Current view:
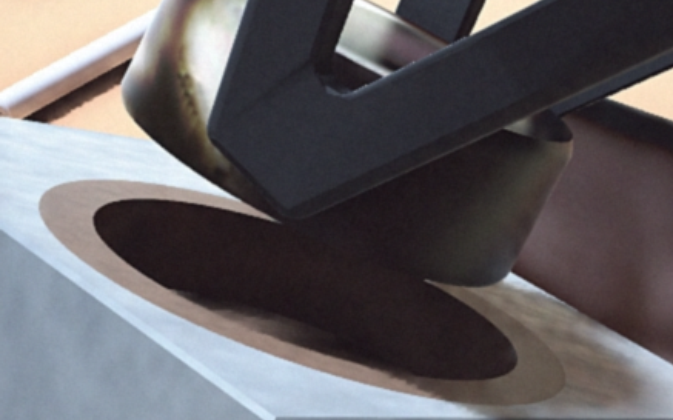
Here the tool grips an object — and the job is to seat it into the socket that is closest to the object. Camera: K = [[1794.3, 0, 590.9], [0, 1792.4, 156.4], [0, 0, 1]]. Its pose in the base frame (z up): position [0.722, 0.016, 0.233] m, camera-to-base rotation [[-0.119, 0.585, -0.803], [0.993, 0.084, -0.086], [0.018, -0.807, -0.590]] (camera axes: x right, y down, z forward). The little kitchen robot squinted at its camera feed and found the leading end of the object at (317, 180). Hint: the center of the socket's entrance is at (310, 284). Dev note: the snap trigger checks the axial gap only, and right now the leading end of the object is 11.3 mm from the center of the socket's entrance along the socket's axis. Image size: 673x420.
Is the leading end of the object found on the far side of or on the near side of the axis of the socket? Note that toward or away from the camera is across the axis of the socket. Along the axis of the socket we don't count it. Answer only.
far side
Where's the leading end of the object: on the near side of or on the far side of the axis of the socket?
far side
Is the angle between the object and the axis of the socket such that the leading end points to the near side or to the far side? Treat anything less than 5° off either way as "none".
none
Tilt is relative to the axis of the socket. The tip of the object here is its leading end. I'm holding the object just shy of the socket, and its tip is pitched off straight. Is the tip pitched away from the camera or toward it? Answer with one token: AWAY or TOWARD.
AWAY
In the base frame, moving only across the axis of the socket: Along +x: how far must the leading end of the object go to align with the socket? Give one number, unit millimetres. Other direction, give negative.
5.9
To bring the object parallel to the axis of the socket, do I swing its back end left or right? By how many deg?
left, 7°
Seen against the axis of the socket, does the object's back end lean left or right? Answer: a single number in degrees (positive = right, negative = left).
7
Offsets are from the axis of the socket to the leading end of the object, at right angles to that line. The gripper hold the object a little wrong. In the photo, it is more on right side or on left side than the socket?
Left side
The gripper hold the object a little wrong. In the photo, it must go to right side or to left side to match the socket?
Right side
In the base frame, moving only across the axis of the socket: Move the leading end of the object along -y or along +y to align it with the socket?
+y
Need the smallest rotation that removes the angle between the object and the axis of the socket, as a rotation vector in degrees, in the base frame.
[6, -1, 4]
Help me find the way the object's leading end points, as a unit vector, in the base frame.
[0.45, -0.40, -0.80]
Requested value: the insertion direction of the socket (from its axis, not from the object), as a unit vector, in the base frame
[0.48, -0.29, -0.83]
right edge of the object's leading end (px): (506, 273)
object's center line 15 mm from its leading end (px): (370, 76)
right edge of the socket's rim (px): (517, 357)
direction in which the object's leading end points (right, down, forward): [-0.47, 0.87, 0.15]
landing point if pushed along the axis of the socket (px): (287, 262)
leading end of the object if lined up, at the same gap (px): (341, 200)
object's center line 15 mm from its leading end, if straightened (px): (358, 70)
